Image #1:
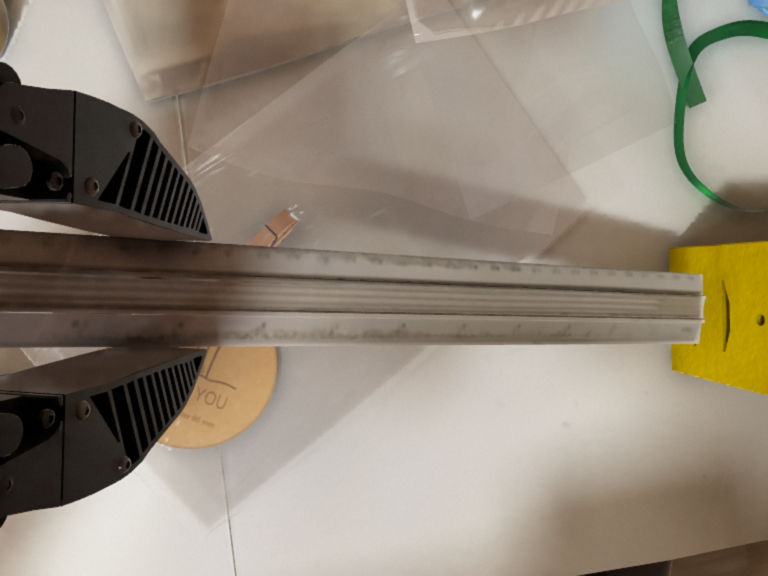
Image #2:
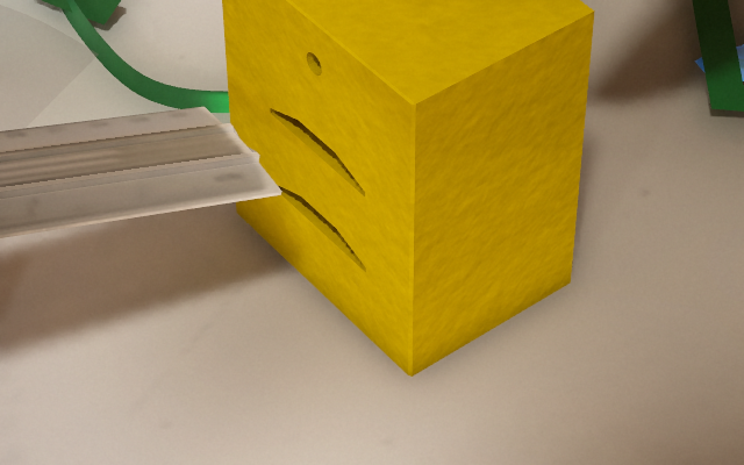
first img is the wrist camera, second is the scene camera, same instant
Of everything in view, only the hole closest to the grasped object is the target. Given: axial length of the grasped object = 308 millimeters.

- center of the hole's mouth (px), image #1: [726, 316]
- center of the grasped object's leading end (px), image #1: [702, 309]
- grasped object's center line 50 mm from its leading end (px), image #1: [621, 306]
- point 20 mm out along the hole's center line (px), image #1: [686, 318]
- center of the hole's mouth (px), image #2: [316, 145]
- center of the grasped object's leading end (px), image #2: [243, 145]
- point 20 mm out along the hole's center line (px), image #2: [239, 185]
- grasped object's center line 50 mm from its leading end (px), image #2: [28, 174]
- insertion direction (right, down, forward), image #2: [0.79, -0.43, 0.43]
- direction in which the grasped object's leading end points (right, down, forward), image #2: [0.79, -0.14, 0.59]
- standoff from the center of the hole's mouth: 16 mm
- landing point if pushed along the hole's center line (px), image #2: [303, 114]
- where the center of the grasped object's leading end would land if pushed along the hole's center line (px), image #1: [733, 307]
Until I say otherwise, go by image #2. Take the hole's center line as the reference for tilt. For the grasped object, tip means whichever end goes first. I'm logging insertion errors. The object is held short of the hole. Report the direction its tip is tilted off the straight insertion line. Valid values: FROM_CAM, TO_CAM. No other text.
FROM_CAM
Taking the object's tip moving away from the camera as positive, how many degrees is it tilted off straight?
11°
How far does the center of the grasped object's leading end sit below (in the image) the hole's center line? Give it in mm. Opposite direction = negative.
-7
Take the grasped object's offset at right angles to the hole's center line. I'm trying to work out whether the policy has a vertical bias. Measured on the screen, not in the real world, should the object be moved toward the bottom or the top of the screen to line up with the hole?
Bottom
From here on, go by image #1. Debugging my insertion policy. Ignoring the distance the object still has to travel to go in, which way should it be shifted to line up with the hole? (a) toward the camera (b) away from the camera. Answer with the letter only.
b
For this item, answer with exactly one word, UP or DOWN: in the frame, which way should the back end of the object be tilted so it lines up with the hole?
DOWN
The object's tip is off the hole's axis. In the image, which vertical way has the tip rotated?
Down
